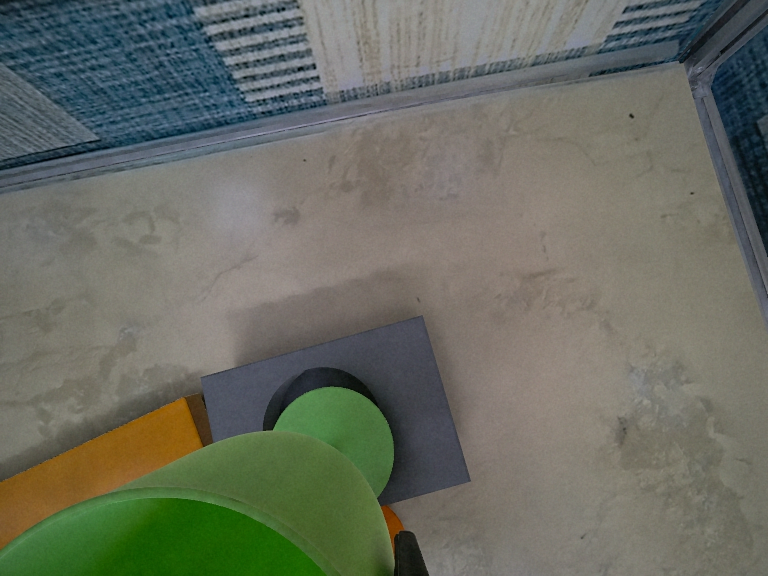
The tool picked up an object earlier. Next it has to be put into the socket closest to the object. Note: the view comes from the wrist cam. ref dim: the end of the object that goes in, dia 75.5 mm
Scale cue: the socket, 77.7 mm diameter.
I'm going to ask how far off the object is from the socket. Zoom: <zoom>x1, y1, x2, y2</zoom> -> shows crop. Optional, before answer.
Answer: <zoom>170, 246, 500, 576</zoom>
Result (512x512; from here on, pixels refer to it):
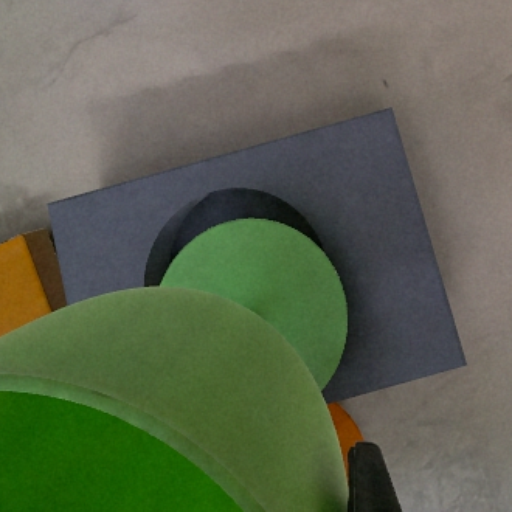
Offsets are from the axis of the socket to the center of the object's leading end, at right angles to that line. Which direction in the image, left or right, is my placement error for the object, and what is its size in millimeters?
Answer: Right, 8 mm
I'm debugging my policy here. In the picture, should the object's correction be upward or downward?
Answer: Upward
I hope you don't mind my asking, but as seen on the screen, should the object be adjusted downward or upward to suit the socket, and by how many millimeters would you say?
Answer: Upward, 10 mm
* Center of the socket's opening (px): (236, 283)
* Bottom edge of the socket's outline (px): (234, 383)
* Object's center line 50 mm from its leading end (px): (221, 367)
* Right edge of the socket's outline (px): (329, 284)
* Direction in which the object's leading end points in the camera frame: [0.03, 0.15, 0.99]
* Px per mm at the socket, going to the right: 2.4
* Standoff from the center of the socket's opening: 13 mm
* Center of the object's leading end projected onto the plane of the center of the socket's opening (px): (256, 308)
